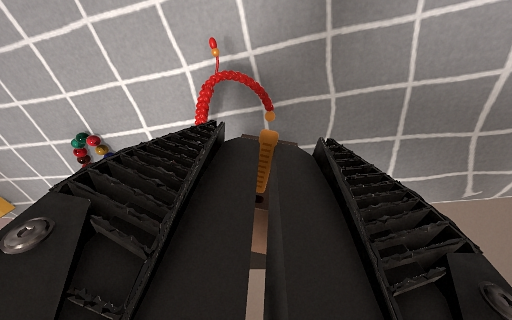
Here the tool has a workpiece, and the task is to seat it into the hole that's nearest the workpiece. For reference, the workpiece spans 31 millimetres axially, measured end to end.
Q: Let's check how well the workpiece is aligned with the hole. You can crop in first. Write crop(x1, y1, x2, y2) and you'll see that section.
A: crop(200, 130, 320, 250)
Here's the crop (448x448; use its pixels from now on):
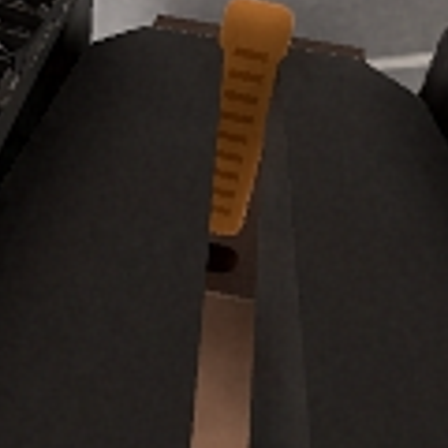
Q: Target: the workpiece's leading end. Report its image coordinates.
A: (211, 227)
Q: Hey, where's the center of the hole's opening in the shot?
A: (206, 255)
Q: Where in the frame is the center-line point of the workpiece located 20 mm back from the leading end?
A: (242, 90)
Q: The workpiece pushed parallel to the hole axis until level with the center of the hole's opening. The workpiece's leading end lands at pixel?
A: (205, 268)
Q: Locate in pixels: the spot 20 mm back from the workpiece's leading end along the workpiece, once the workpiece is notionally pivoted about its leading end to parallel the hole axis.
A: (231, 89)
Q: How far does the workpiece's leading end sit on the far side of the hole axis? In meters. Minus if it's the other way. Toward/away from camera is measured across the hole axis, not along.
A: -0.0023
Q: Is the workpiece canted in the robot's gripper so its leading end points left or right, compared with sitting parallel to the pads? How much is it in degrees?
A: 1.7° left
